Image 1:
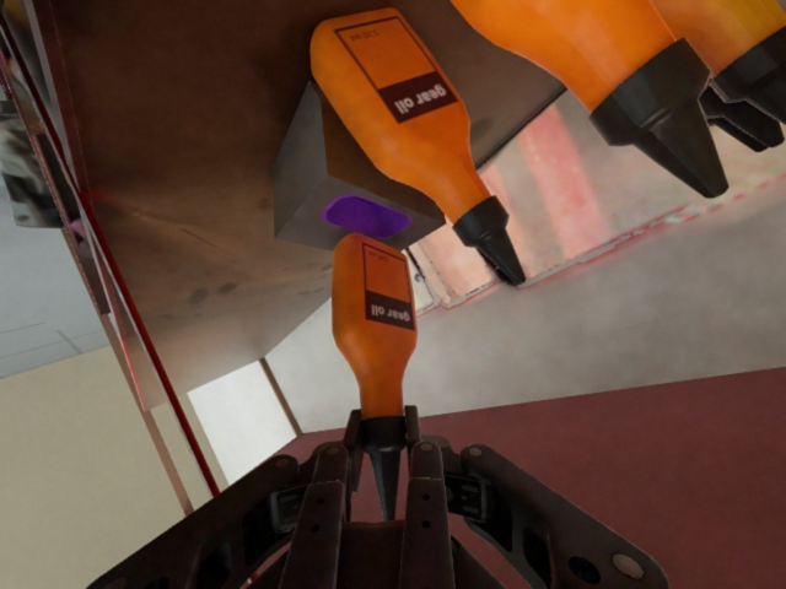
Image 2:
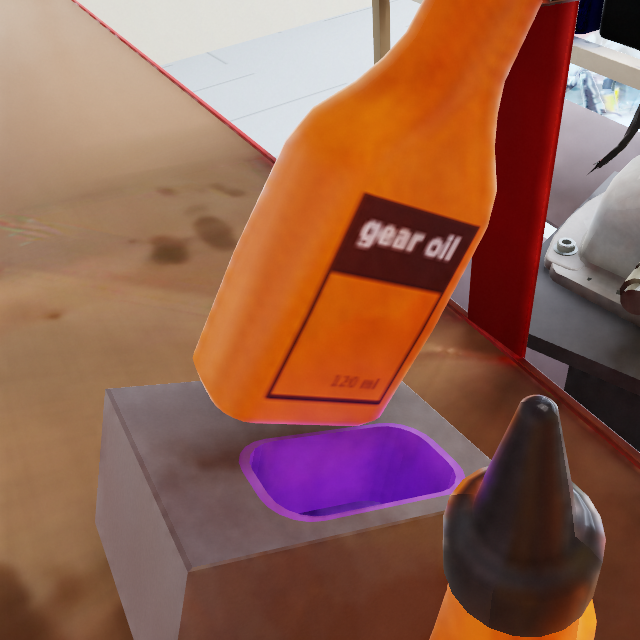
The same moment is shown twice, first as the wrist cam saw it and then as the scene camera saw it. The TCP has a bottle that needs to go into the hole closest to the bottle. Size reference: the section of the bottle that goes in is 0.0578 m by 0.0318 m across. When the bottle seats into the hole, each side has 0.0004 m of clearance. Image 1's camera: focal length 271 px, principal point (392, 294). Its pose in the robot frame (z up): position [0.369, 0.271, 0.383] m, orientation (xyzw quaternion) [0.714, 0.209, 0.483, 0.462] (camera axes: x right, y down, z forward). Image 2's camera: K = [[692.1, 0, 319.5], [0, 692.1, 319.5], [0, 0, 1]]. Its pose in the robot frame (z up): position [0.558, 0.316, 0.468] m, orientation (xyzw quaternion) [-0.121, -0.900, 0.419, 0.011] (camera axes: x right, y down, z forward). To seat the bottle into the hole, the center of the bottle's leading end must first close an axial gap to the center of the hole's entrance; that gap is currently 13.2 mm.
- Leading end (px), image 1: (371, 252)
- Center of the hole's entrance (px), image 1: (369, 219)
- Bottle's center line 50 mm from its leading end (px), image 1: (375, 311)
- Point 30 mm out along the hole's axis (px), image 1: (375, 259)
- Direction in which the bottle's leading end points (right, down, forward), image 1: [-0.09, -0.86, 0.50]
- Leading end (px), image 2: (286, 394)
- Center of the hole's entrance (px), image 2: (355, 466)
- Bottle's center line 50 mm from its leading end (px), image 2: (363, 240)
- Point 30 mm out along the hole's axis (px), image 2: (379, 371)
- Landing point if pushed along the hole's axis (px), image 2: (278, 433)
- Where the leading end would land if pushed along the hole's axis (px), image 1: (369, 237)
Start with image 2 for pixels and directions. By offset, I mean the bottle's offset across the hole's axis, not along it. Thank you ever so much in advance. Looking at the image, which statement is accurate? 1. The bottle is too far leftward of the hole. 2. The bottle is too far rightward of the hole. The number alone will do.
1
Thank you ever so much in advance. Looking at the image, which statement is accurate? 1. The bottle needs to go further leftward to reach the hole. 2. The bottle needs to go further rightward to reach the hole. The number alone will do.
2
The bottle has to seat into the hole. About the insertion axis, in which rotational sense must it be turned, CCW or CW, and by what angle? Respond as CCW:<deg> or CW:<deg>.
CW:2
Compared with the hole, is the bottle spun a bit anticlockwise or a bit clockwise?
anticlockwise
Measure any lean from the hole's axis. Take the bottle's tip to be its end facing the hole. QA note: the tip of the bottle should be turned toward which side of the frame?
Right
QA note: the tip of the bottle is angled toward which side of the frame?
Left
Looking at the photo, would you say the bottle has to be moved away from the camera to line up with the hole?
No
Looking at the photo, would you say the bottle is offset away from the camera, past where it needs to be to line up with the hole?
Yes
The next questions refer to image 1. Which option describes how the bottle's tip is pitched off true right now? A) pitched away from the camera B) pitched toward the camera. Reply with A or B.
A
